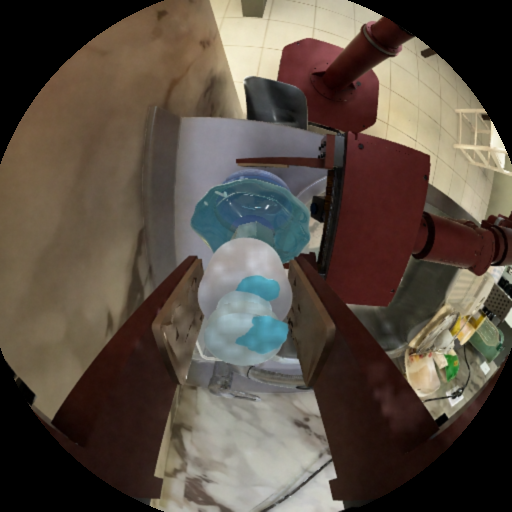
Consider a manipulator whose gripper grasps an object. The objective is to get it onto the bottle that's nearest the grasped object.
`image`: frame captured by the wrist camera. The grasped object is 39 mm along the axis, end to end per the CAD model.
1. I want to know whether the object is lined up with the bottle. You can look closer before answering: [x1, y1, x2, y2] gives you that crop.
[110, 190, 330, 410]
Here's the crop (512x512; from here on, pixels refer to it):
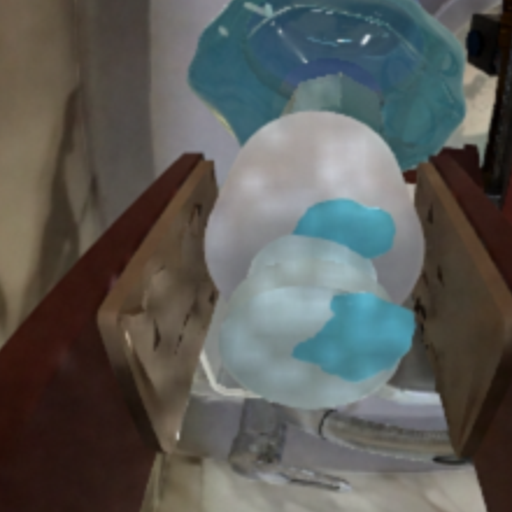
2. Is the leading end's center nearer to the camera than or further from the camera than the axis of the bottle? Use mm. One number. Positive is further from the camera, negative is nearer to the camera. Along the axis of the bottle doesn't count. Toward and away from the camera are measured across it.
0.2
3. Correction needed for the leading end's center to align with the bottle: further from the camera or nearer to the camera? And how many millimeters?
0.2 mm nearer
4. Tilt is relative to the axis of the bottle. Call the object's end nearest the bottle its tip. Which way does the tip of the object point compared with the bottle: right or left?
Left
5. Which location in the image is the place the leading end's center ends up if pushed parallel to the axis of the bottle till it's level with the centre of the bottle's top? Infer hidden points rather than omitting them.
(319, 163)
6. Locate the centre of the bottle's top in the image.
(331, 163)
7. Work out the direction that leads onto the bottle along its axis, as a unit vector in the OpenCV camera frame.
[0.00, -0.46, 0.89]
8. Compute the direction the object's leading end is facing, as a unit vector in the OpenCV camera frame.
[-0.03, -0.36, 0.93]
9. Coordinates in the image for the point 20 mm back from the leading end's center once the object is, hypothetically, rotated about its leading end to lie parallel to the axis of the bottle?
(308, 273)
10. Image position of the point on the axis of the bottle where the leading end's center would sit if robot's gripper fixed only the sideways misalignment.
(329, 195)
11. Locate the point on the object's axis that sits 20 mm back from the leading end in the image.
(313, 259)
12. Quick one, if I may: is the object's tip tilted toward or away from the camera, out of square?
Away
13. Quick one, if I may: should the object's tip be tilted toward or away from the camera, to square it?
Toward
